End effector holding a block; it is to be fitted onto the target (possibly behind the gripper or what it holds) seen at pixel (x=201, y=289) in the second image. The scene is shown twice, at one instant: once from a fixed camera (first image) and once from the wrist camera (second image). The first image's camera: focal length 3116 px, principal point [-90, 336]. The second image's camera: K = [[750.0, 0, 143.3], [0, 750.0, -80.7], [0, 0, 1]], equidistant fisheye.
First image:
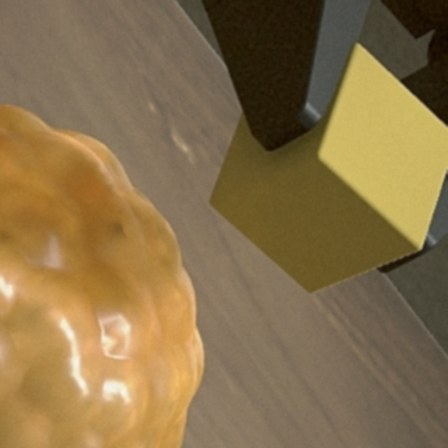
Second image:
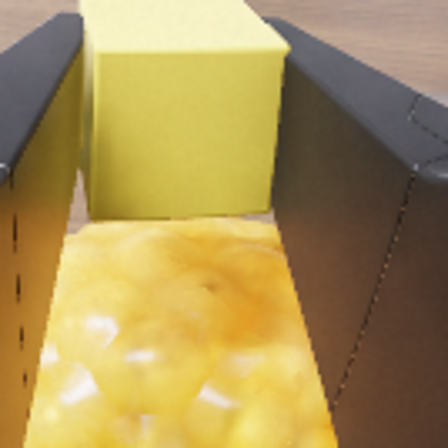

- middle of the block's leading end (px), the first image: [278, 193]
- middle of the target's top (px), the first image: [126, 232]
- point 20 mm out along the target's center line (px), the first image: [214, 184]
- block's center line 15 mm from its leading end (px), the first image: [345, 164]
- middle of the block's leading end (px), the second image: [165, 177]
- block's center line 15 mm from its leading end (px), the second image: [172, 83]
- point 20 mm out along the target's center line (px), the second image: [214, 199]
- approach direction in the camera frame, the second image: [-0.06, 0.96, 0.29]
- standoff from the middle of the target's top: 26 mm
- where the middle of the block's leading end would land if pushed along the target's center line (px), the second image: [154, 300]
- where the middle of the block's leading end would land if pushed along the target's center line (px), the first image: [162, 255]
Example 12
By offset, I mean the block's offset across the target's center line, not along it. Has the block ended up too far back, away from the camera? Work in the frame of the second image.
No
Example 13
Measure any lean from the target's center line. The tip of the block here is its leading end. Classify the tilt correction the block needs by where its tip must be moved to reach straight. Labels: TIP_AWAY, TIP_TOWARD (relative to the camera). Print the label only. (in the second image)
TIP_AWAY
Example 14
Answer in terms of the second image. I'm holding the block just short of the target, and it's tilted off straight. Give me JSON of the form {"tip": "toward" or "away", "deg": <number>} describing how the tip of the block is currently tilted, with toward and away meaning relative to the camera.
{"tip": "toward", "deg": 7.4}
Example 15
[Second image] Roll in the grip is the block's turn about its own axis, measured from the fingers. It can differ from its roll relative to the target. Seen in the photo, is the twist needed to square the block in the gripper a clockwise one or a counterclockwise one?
It's a clockwise twist.
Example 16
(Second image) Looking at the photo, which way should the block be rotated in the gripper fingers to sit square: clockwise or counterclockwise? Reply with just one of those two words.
clockwise
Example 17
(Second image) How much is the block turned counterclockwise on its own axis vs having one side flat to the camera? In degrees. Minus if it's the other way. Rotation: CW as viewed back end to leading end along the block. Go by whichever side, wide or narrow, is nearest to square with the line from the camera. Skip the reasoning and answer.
12.2
